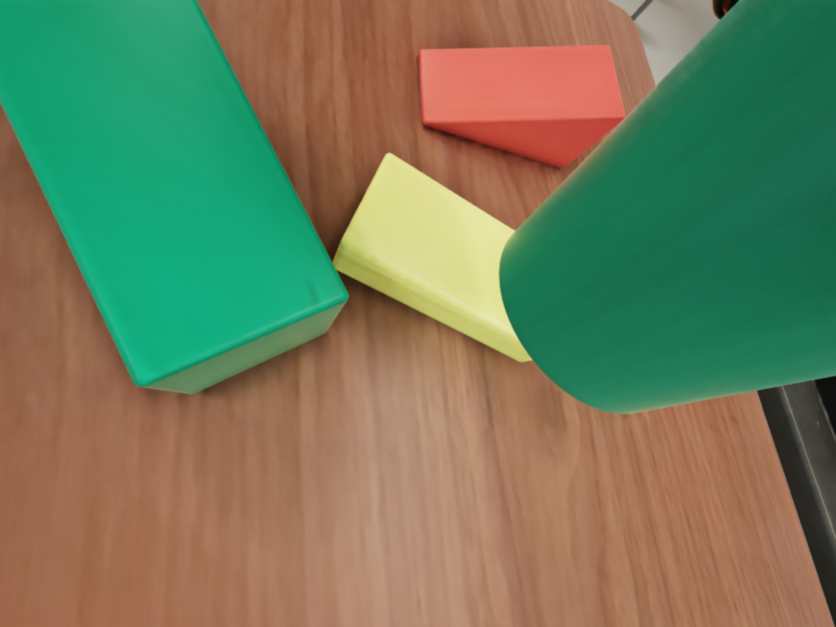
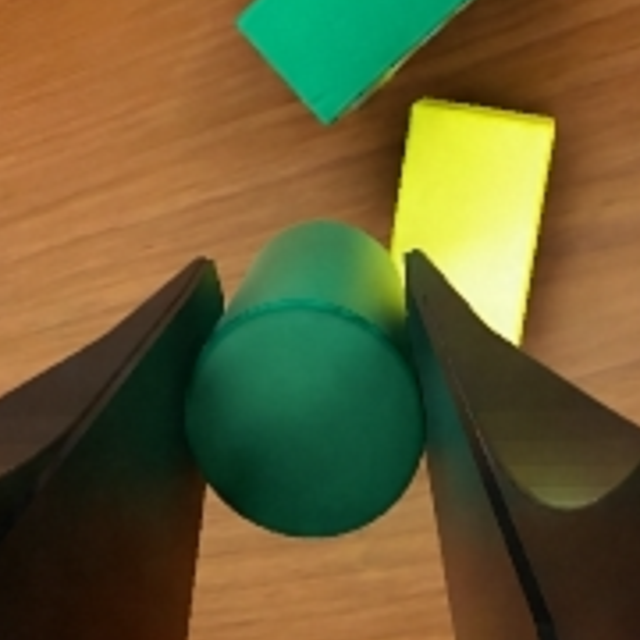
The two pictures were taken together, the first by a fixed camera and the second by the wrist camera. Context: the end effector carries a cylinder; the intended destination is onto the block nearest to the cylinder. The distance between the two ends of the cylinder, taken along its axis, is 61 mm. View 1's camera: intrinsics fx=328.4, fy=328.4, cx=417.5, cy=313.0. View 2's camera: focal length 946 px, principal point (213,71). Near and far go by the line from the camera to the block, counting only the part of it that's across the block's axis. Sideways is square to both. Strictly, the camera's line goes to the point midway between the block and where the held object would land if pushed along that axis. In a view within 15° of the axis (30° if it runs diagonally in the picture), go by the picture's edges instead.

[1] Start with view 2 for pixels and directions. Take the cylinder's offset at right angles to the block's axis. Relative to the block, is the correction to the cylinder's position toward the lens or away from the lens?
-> Toward the lens
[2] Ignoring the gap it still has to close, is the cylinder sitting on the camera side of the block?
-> No
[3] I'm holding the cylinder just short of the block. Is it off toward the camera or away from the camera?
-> It's off away from the camera.
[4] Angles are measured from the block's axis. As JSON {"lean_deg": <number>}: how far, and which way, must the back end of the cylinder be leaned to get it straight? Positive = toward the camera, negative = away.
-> {"lean_deg": -7.0}
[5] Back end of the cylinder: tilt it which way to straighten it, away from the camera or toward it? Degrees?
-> Away from the camera, 7.0°
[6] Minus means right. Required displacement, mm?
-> -18 mm
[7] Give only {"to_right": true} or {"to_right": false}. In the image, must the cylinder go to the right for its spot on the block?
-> {"to_right": true}
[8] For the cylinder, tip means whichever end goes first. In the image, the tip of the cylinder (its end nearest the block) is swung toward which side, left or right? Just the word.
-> left
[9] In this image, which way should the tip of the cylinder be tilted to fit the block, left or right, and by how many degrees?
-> Right, 8.5 degrees
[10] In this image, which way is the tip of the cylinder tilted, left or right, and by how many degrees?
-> Left, 8.5 degrees
